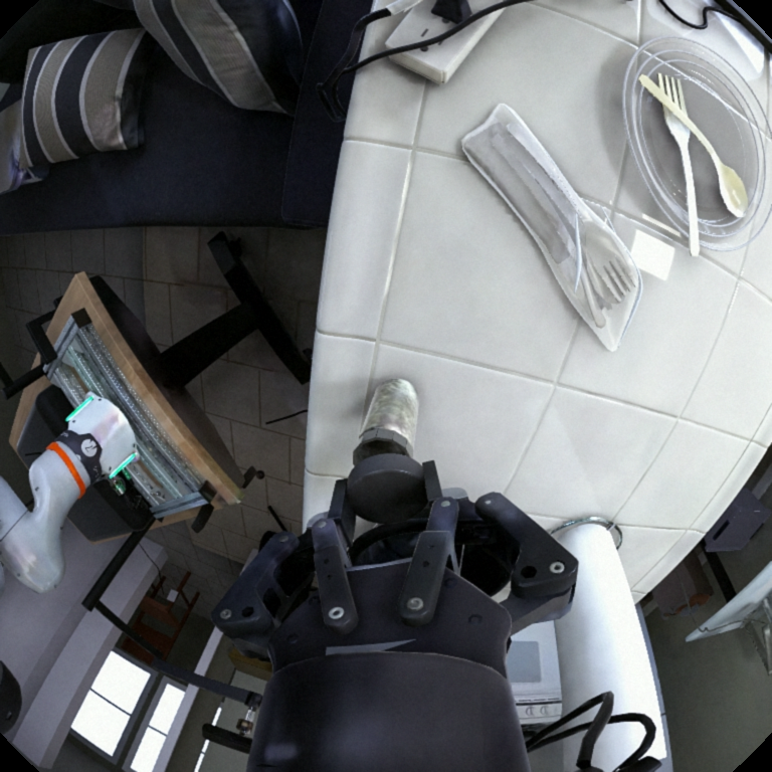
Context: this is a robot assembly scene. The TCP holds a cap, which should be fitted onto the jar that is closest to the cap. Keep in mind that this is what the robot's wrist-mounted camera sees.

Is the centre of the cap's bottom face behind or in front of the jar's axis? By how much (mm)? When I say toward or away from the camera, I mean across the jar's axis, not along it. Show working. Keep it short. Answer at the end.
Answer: Leading end at (387, 482), jar at (381, 462)
Gap along the axis ≈ 29.7 mm
Pushed straight on, it lands at (393, 450)
Its miss has a component of 13.7 px toward the viewer
Scale that way ≈ 1.2 px/mm
Offset = 13.7 / 1.2 = 11.4 mm
Answer: in front, 11.4 mm
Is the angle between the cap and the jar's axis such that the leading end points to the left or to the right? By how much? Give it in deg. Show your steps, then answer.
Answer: Leading end at (387, 482)
10 mm back along its center line: (388, 495)
If it were straight, that would be at (385, 495)
The difference has a component of 3.7 px to the right
At about 1.84 px/mm, that's 3.7 / 1.84 = 2.0 mm
Its rear end leans asin(2.0 / 10) = 12° that way, so its leading end points to the left
Answer: left, 12 degrees
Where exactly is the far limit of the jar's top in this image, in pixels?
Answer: (377, 483)
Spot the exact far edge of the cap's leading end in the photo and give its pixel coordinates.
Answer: (381, 507)
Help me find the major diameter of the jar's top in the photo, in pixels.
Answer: 61 px
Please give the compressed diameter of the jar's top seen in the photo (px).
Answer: 45 px
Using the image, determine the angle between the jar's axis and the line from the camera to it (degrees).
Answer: 41 degrees
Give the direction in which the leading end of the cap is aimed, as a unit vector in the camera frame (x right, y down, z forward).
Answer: [-0.06, -0.52, 0.85]
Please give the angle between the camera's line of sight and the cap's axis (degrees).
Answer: 47 degrees
